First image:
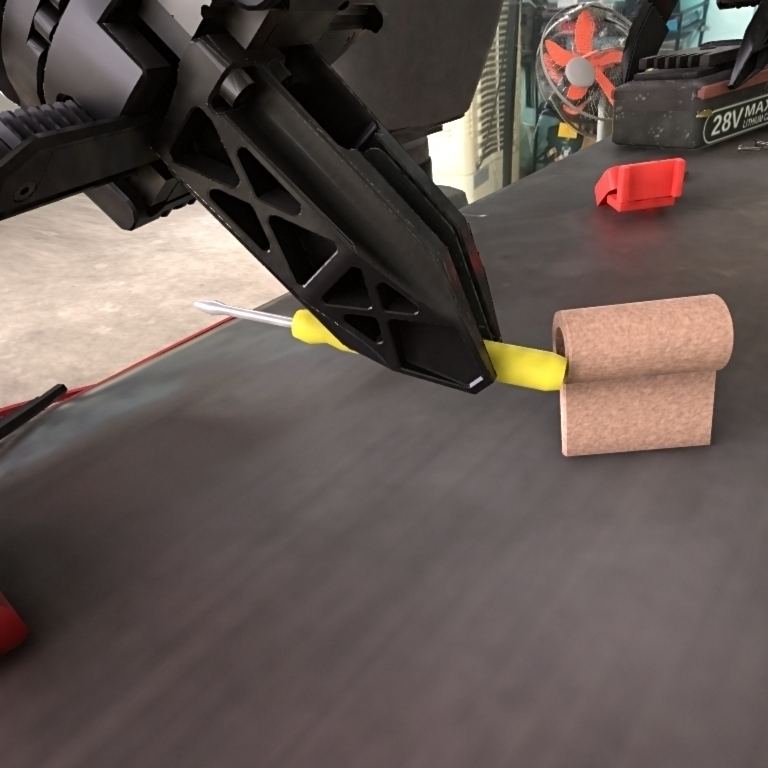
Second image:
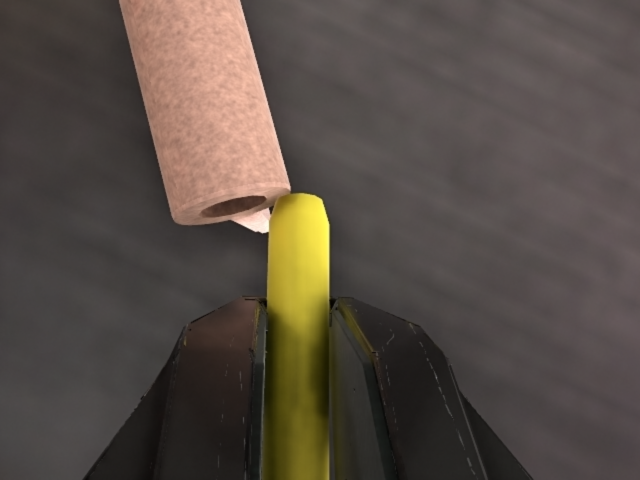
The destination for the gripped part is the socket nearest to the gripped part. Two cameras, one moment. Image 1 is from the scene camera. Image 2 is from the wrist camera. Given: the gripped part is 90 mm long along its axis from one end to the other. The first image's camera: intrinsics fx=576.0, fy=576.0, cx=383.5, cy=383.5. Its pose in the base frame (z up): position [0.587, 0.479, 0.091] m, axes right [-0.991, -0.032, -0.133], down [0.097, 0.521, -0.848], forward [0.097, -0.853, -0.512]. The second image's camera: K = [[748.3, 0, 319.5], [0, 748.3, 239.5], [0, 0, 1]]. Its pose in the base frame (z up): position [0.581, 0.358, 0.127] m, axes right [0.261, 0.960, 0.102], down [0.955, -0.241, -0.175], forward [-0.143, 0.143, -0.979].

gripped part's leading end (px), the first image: [563, 374]
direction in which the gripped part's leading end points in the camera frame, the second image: [0.00, -0.94, 0.34]
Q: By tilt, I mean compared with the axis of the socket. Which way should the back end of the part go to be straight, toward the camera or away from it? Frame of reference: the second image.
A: Away from the camera, by 12°.
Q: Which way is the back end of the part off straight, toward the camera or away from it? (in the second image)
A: Toward the camera, by 12°.
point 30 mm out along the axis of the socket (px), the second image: [288, 423]
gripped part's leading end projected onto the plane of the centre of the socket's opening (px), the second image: [297, 193]
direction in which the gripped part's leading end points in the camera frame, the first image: [0.95, 0.20, -0.24]
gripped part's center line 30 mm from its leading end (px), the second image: [296, 421]
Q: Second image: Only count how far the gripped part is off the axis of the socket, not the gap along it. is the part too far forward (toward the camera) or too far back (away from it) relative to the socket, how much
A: too far back, 2.2 mm
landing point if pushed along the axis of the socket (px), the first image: [569, 373]
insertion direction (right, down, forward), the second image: [-0.26, -0.95, 0.14]
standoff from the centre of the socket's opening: 1.3 mm
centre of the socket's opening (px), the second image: [233, 206]
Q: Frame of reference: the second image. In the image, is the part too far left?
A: No
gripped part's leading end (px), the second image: [299, 202]
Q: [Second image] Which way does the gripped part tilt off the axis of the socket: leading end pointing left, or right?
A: right
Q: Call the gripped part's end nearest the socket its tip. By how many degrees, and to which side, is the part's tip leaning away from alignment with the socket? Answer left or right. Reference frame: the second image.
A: 15 degrees, right
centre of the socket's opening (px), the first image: [560, 347]
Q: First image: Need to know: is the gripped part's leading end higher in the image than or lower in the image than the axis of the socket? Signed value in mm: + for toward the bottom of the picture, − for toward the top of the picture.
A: 5.9
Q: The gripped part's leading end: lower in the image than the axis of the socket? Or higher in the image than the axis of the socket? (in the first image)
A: lower
